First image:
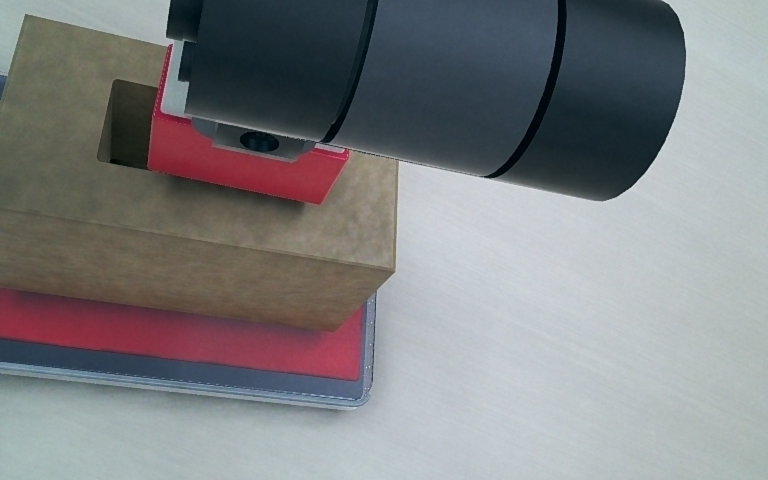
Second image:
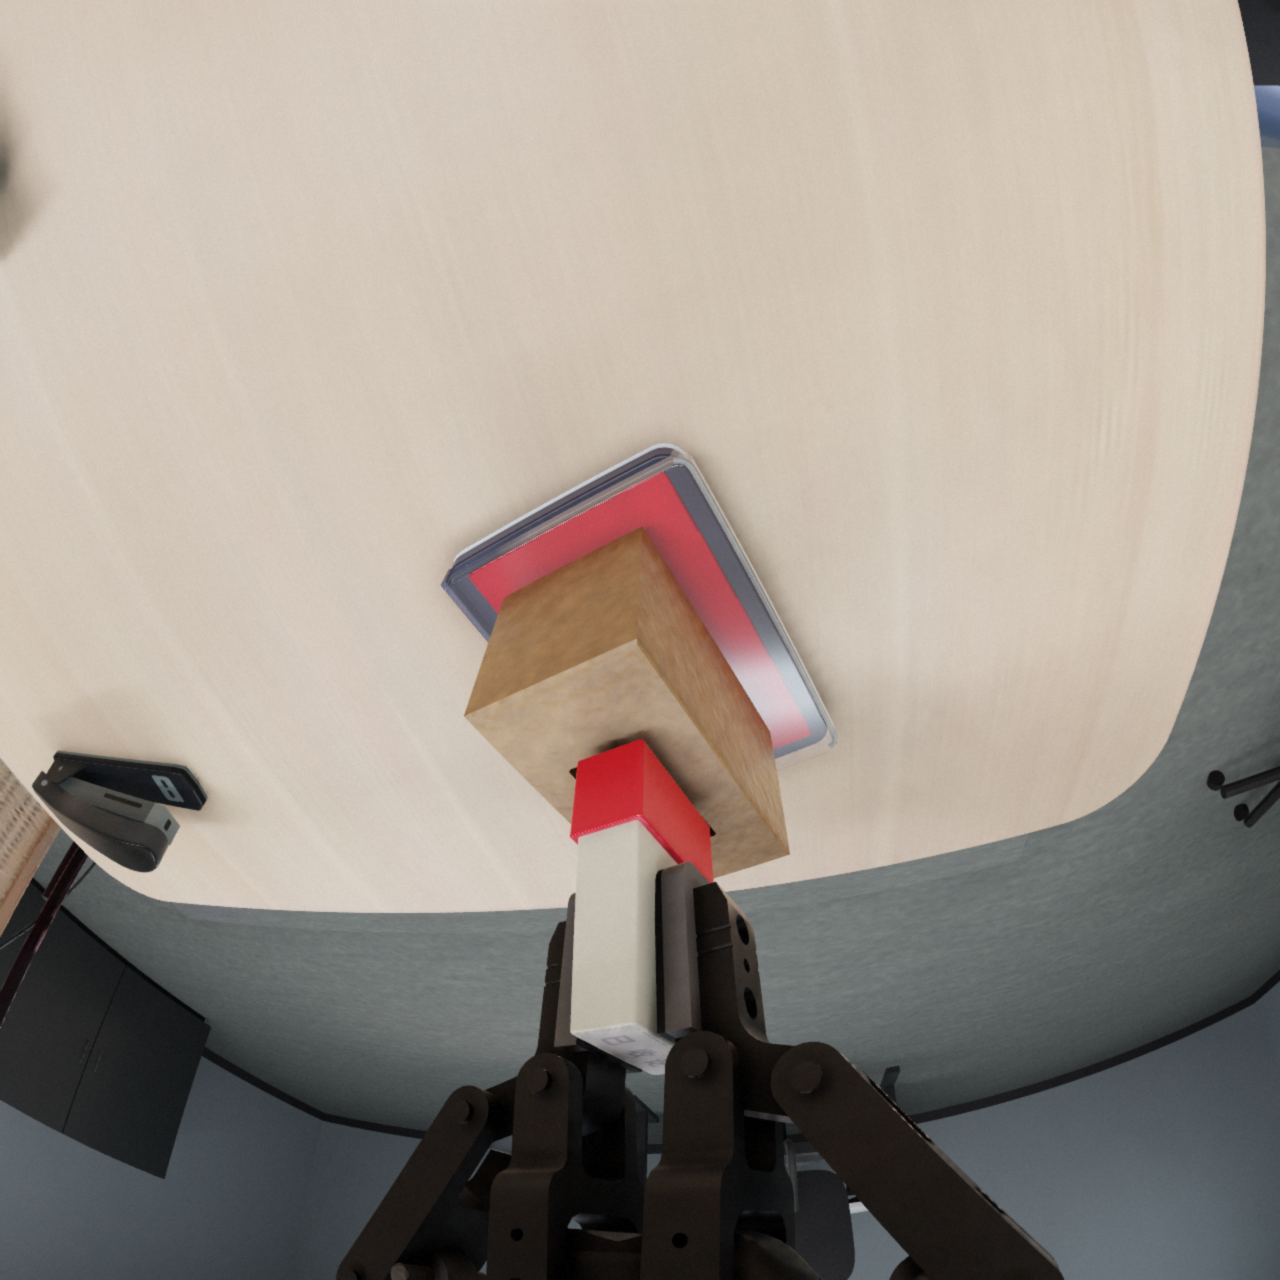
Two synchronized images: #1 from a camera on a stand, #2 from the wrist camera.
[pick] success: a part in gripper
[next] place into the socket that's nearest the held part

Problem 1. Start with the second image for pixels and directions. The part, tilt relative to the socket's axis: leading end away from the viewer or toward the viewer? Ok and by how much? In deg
0 degrees
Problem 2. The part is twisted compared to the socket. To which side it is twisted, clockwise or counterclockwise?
Clockwise
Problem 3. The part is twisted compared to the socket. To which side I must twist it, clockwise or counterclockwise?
Counterclockwise
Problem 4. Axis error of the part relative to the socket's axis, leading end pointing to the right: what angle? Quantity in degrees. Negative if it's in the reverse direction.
-1
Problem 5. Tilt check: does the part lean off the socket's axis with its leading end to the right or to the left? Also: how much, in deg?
left, 1 degree
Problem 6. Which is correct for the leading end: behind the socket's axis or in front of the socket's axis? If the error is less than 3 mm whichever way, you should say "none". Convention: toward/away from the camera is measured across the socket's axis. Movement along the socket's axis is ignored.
in front
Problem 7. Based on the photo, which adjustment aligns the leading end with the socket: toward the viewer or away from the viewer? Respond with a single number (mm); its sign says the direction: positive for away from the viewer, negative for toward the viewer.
10.4
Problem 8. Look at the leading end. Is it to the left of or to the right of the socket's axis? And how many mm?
right, 0.2 mm
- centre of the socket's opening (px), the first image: (202, 137)
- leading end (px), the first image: (242, 154)
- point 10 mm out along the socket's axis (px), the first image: (207, 115)
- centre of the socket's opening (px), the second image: (646, 805)
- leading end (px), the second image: (647, 796)
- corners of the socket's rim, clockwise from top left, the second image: (567, 770), (641, 742), (717, 834), (649, 855)
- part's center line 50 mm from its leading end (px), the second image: (646, 985)
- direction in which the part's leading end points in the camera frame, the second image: [0.01, -0.60, 0.80]
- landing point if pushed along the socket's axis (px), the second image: (647, 779)
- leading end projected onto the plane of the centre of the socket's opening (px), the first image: (238, 166)
